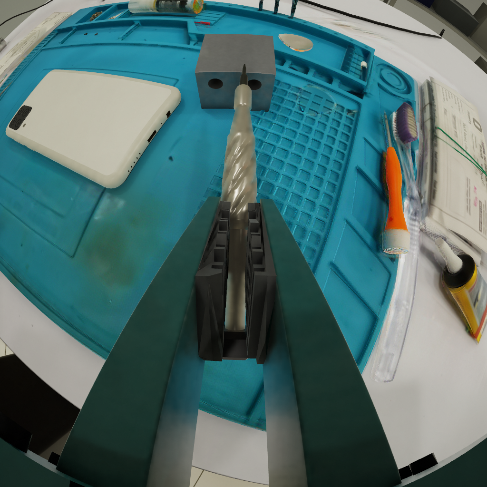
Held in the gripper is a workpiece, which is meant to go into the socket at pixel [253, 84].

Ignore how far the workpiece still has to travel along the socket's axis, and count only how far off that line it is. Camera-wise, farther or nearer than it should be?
Nearer
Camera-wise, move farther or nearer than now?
Farther
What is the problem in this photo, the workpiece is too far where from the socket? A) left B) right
A
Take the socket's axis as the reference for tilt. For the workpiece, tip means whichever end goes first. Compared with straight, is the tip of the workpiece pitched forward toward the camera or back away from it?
The tip is pitched forward toward the camera.
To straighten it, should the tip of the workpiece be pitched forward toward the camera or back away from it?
The tip should be pitched back away from the camera.
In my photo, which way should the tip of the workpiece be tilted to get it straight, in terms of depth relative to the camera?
Away from the camera
